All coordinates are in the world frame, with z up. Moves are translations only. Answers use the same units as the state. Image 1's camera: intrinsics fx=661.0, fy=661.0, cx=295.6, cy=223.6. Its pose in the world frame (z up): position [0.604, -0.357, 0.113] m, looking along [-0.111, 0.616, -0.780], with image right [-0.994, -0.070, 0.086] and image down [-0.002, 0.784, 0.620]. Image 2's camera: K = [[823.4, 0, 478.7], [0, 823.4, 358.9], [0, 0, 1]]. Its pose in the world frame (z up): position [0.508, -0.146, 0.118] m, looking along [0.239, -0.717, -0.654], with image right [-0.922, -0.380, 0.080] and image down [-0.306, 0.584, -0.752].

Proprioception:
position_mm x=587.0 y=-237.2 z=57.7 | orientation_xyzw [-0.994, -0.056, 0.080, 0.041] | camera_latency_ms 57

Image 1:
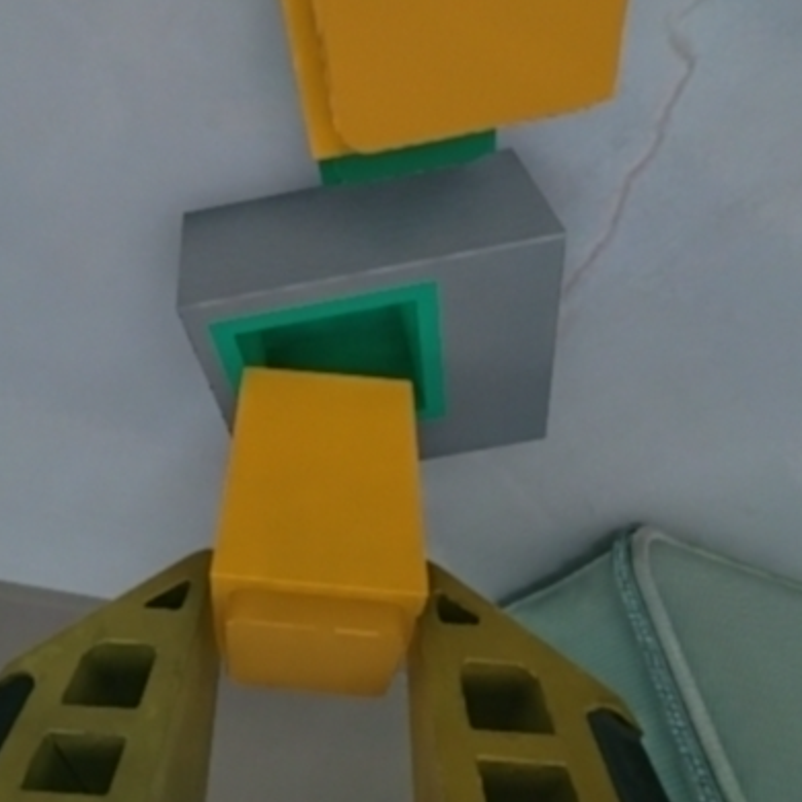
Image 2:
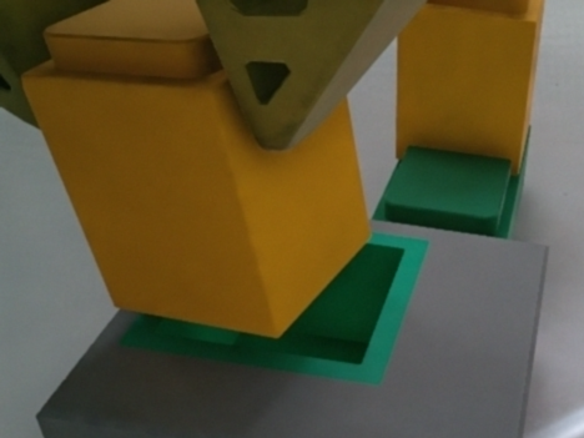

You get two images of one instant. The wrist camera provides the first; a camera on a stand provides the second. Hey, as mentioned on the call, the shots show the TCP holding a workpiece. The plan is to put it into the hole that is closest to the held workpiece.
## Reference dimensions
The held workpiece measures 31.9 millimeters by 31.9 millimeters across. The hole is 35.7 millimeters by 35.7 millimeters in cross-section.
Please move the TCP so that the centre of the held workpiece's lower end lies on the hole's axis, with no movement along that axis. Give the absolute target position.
x=583.7 y=-244.1 z=57.7
